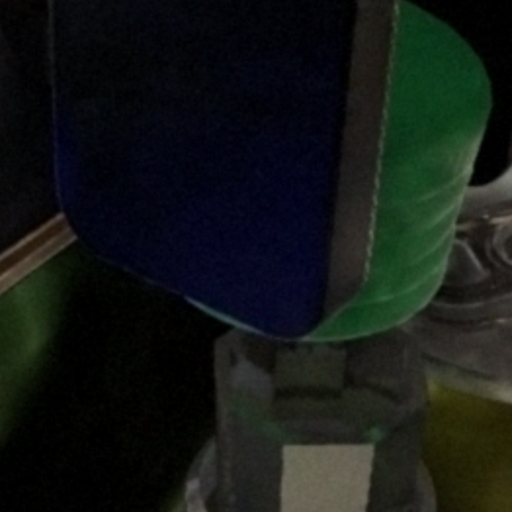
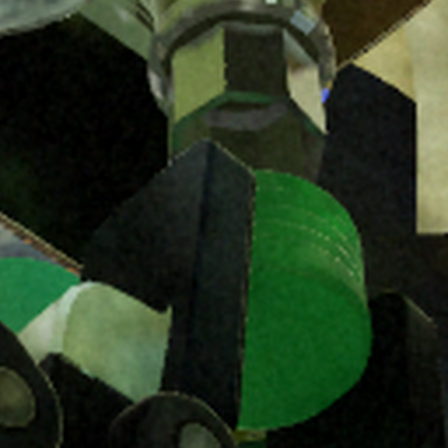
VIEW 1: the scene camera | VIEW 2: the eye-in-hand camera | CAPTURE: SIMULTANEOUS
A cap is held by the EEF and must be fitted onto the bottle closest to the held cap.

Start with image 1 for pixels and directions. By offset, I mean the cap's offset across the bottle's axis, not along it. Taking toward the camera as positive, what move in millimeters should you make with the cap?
-0.9 mm
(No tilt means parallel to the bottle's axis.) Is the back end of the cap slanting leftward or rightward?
It slants rightward.
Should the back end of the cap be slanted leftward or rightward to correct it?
It should be slanted leftward.
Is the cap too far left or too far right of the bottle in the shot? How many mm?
Left, 3.6 mm
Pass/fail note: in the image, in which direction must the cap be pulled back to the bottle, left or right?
Right
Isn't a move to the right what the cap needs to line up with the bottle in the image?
Yes
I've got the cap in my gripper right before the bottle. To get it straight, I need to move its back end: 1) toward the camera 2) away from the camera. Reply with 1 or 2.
1
